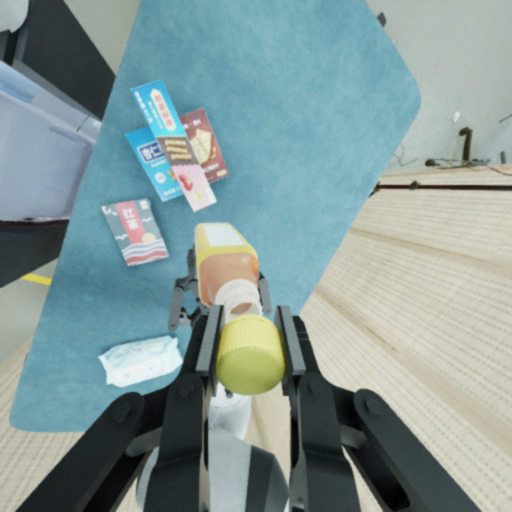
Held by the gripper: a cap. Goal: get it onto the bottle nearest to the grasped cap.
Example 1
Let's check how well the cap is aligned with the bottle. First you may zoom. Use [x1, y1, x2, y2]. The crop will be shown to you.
[180, 240, 340, 400]
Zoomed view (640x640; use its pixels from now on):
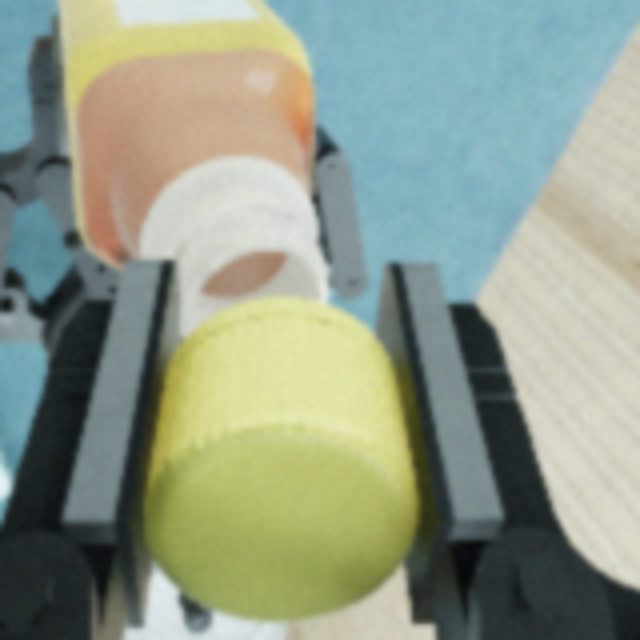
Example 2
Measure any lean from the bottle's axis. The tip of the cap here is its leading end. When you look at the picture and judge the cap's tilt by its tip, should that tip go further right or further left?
The tip should go further left.
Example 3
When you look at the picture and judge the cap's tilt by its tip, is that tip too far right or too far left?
The tip is too far right.
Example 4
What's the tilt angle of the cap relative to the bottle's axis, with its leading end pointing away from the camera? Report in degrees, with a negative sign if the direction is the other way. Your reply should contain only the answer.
5
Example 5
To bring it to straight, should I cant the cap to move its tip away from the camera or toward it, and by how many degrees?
Tip toward the camera, 5°
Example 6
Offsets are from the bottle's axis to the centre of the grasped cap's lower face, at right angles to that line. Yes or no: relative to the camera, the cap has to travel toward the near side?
No
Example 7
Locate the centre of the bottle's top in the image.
(257,307)
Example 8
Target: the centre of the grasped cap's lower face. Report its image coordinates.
(280,389)
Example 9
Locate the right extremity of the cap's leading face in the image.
(390,359)
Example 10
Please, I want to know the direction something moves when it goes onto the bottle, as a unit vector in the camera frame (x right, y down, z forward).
[-0.30, -0.33, 0.90]
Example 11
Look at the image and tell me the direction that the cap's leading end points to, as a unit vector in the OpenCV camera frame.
[-0.04, -0.33, 0.94]
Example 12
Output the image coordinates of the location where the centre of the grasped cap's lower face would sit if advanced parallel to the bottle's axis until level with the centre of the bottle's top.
(241,287)
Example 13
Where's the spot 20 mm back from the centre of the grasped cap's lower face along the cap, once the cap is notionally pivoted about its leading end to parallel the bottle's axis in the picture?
(328,517)
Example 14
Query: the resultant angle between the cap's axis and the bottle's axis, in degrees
15 degrees
